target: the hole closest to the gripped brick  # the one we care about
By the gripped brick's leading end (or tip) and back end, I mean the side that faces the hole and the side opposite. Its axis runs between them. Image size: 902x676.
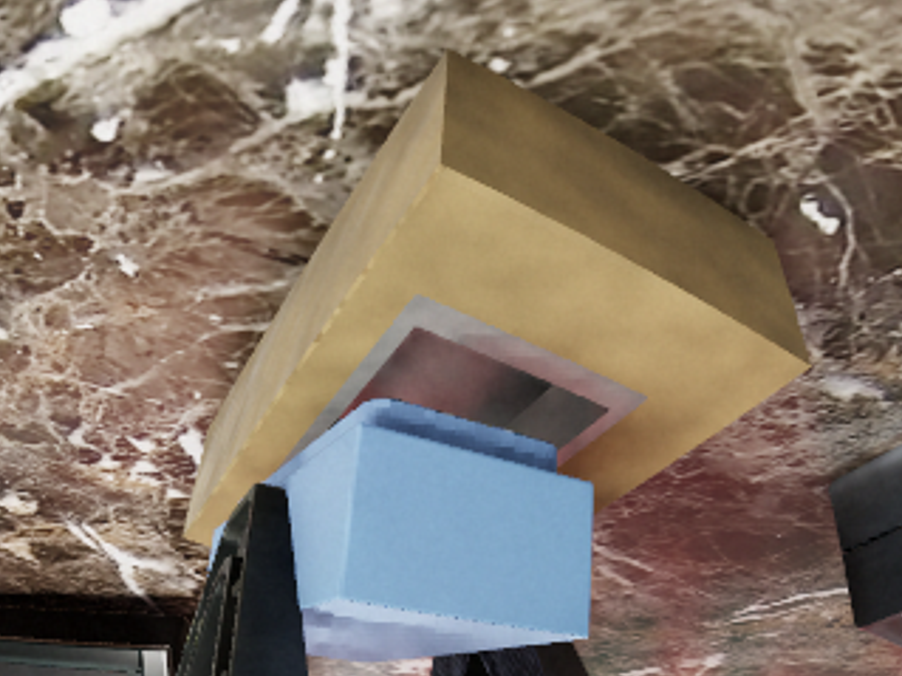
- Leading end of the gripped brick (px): (373, 479)
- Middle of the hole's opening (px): (411, 471)
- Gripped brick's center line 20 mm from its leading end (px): (359, 614)
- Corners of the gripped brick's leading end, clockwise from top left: (234, 502), (374, 391), (568, 446), (373, 532)
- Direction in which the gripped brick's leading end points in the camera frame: [0.09, -0.94, 0.34]
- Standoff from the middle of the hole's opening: 13.2 mm
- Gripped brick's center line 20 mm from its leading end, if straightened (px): (360, 605)
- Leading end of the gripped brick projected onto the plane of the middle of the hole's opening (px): (381, 406)
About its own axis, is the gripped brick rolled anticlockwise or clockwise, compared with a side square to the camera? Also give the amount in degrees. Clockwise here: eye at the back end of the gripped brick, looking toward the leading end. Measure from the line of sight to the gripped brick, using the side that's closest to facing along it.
Clockwise, 23 deg
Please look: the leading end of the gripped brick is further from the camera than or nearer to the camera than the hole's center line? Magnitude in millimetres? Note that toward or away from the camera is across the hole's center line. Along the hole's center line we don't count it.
Nearer, 17.9 mm
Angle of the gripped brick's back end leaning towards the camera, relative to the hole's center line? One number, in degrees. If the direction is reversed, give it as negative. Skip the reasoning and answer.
-14
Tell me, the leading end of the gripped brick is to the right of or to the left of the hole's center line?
Left
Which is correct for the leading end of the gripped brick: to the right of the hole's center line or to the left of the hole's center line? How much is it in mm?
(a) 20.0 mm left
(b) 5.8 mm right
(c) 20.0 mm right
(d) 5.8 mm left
d
